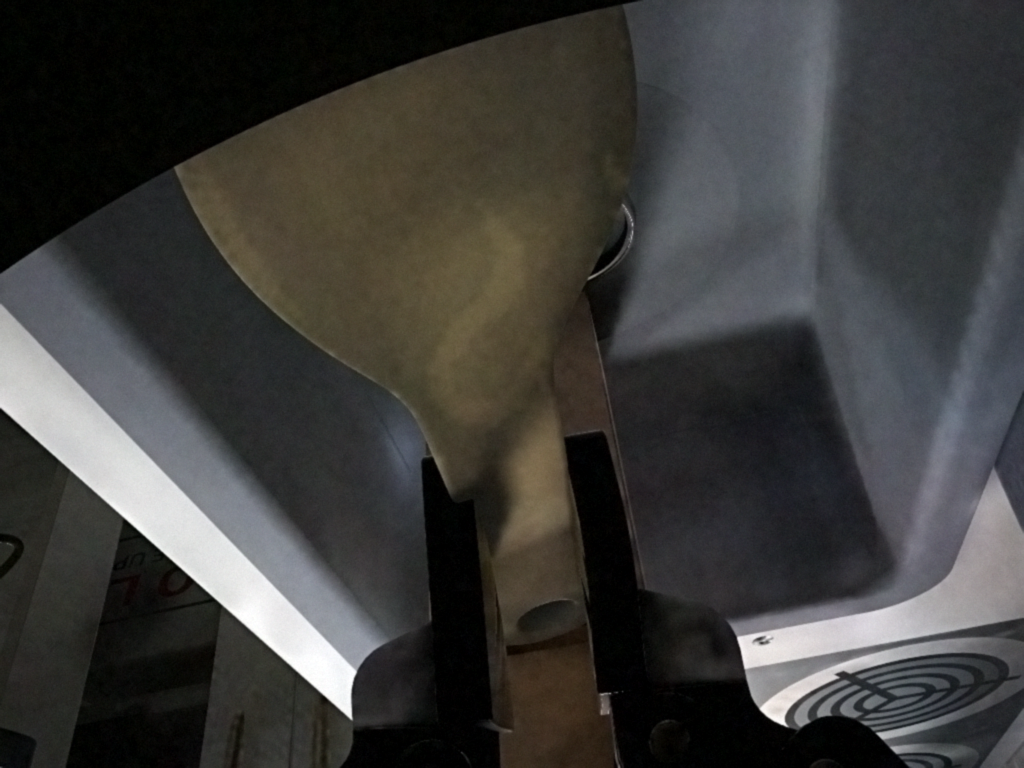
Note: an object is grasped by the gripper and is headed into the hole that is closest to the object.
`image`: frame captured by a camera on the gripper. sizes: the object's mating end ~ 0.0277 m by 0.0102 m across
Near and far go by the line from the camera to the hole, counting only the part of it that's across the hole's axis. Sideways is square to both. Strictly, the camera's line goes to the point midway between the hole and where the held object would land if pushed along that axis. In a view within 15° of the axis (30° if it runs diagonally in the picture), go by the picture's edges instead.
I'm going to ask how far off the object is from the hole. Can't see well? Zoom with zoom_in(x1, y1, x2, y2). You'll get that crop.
zoom_in(310, 260, 810, 760)
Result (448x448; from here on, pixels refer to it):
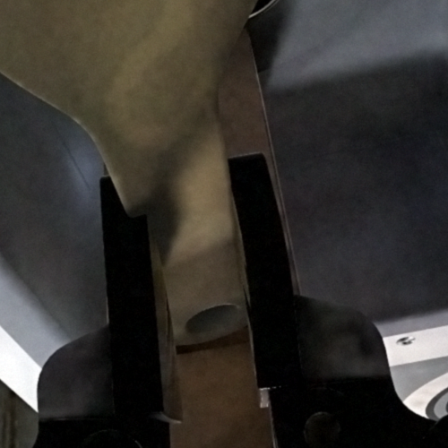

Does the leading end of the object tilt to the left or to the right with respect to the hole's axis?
left

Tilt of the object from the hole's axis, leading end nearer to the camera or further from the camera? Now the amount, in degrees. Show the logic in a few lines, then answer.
Leading end at (213, 319)
50 mm back along its center line: (189, 230)
If it were straight, that would be at (164, 213)
The difference has a component of 25.1 px nearer to the camera
At about 4.46 px/mm, that's 25.1 / 4.46 = 5.6 mm
Its back end leans asin(5.6 / 50) = 6° that way, so its leading end points further from the camera
Final answer: 6 degrees further

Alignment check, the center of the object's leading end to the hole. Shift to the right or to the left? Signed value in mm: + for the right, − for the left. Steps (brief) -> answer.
Leading end at (213, 319), hole at (201, 328)
Gap along the axis ≈ 4.0 mm
Pushed straight in, it lands at (216, 326)
Its miss has a component of 14.1 px to the right
Scale that way ≈ 4.09 px/mm
Offset = 14.1 / 4.09 = 3.4 mm
Final answer: -3.4

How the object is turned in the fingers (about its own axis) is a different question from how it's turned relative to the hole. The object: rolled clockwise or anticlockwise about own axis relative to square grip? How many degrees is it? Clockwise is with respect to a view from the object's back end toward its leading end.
10 degrees anticlockwise

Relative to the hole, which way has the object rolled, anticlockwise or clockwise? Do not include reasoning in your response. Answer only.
anticlockwise

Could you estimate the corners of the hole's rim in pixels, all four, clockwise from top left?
(144, 317), (255, 297), (262, 340), (146, 360)

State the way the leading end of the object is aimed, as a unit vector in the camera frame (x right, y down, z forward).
[0.12, 0.56, 0.82]

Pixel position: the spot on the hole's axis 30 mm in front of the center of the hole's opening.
(174, 273)

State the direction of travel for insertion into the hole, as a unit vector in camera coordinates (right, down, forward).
[0.22, 0.61, 0.76]

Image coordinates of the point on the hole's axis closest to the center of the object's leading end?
(198, 322)
